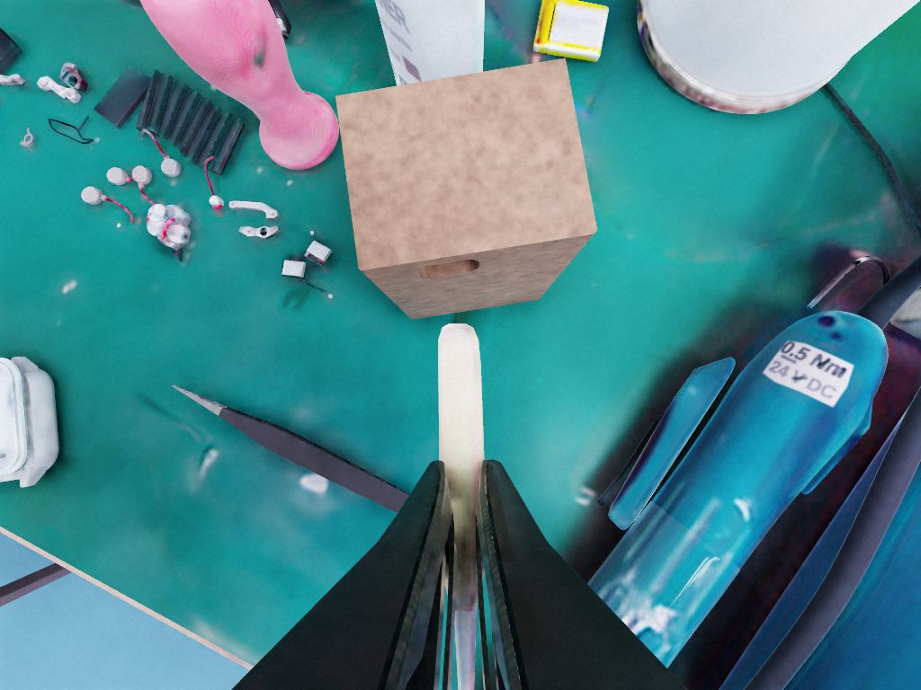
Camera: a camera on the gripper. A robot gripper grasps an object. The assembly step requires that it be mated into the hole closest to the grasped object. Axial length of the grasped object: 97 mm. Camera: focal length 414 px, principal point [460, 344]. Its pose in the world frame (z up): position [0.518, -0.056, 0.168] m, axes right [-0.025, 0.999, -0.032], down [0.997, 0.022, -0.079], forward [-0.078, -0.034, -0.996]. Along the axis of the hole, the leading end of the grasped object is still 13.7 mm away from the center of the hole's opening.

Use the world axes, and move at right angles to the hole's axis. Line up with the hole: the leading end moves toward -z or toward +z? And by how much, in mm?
+z, 0.4 mm
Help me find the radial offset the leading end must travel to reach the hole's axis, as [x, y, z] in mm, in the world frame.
[0.0, -0.1, 0.4]
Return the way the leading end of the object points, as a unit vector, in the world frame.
[-1.00, -0.04, 0.01]
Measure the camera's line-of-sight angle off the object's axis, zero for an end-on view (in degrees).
83°
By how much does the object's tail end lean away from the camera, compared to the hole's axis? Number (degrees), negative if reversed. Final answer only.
1
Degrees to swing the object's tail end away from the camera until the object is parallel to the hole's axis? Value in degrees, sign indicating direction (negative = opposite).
-1
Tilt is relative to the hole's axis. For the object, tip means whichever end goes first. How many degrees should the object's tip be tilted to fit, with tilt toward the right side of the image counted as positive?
-8°
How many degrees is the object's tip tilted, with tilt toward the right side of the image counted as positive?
8°
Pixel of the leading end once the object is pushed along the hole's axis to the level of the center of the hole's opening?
[449, 269]
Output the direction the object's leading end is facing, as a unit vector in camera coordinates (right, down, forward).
[-0.02, -1.00, 0.07]
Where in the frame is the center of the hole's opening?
[448, 269]
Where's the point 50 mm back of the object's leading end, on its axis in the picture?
[461, 533]
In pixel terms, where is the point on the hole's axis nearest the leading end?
[457, 323]
